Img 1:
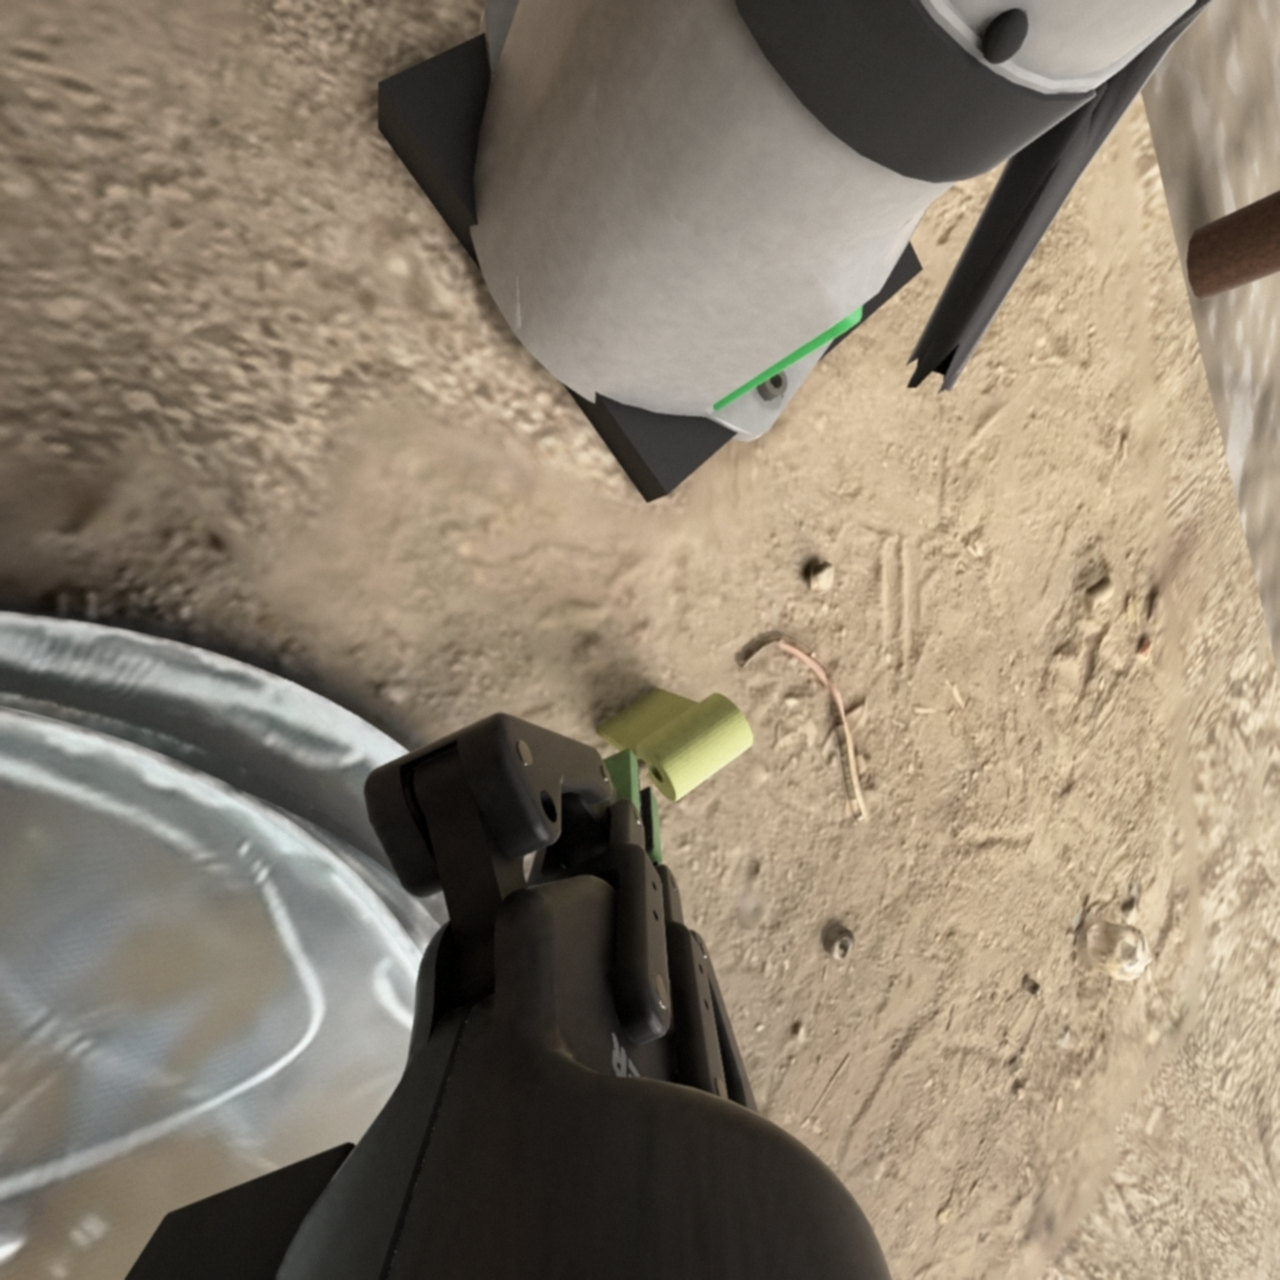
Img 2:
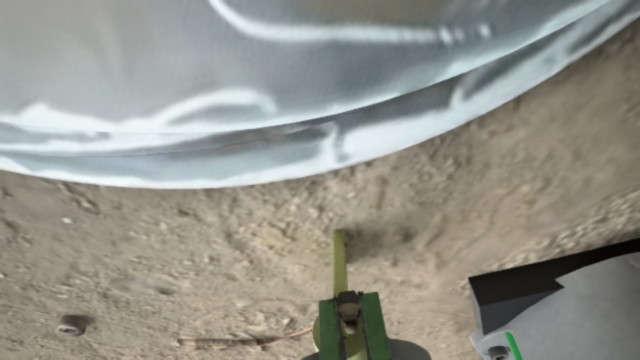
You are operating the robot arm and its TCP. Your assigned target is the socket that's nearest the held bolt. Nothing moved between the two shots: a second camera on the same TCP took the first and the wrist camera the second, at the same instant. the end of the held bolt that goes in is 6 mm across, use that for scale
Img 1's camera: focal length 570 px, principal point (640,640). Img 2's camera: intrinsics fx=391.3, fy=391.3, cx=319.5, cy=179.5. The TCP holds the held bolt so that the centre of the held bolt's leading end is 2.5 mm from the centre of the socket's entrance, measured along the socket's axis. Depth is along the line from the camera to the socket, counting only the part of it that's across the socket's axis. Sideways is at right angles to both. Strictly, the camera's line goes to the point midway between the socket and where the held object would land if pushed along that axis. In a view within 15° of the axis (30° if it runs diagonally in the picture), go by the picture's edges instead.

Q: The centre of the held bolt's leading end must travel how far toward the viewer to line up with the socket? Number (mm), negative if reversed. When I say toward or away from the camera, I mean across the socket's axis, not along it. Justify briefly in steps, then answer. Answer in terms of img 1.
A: Img 1: leading end at (644,765), socket at (655,772)
Img 2: leading end at (351,327), socket at (339,331)
Let g be the gap along the axis, d the offset away from img 1's camera, and s the offset downward in img 1
s ≈ -4.5 mm
In img 1 it looks 1.8 mm out along the axis: 0.97 g + 0.26 d = 1.8
In img 2 it looks 0.6 mm out along the axis: 0.41 g + 0.85 d - 0.35 s = 0.6
Solving: g = 2.5 mm, d = -2.3 mm
Final answer: -2.3
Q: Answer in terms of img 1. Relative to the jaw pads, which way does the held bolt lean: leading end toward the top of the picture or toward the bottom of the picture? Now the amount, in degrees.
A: Can't tell exactly from this view: probably between 22 degrees up and 22 degrees down. I'd look again from closer, or from another side.
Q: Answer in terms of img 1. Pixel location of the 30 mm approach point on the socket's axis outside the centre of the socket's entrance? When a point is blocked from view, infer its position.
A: (586,821)
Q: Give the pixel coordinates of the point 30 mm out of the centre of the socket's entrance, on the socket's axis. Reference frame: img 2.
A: (333,297)
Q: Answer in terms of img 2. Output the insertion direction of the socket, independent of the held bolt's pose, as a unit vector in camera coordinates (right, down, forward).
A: [0.11, 0.70, 0.70]
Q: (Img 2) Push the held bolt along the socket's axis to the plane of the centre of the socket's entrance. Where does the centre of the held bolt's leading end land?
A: (351,329)
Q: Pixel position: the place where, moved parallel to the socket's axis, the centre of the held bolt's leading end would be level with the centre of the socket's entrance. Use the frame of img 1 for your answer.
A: (650,761)
